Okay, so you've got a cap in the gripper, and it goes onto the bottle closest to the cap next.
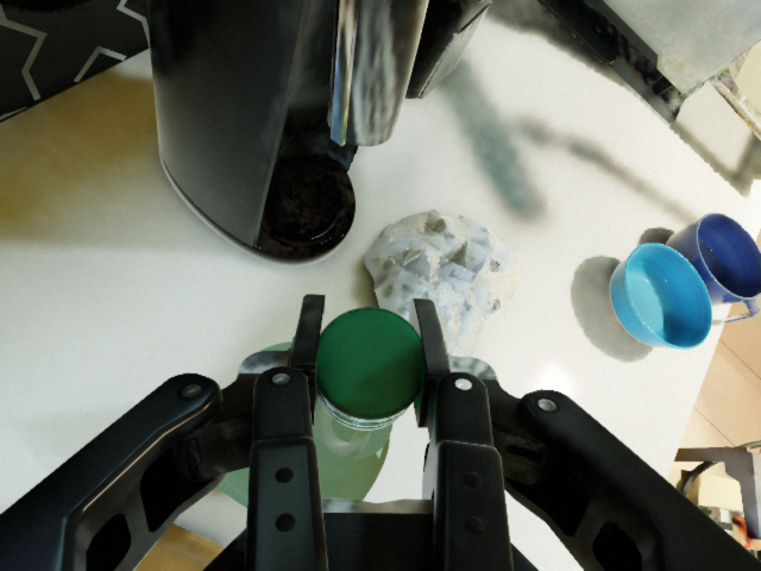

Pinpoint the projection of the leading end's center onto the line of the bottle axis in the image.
(360, 415)
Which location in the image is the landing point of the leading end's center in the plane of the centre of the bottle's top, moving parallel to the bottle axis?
(361, 381)
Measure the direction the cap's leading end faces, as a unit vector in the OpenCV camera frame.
[-0.08, 0.40, 0.91]
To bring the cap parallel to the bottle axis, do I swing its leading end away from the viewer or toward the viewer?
Toward
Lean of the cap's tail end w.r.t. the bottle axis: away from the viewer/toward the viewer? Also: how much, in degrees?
Toward, 13°
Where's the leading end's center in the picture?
(366, 379)
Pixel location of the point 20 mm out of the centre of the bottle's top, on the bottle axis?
(377, 410)
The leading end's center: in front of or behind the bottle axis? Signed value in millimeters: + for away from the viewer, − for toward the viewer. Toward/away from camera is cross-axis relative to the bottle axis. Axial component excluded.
5.8
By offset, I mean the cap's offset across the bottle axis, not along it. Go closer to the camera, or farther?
Closer.
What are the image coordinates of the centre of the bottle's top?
(355, 416)
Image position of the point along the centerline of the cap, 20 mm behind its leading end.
(370, 362)
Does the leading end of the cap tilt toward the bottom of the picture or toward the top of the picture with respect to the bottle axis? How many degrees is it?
Down, 9°
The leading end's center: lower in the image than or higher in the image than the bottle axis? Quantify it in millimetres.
Higher, 9.4 mm
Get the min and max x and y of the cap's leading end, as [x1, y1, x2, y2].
[316, 332, 415, 430]
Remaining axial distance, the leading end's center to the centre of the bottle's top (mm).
4.4 mm
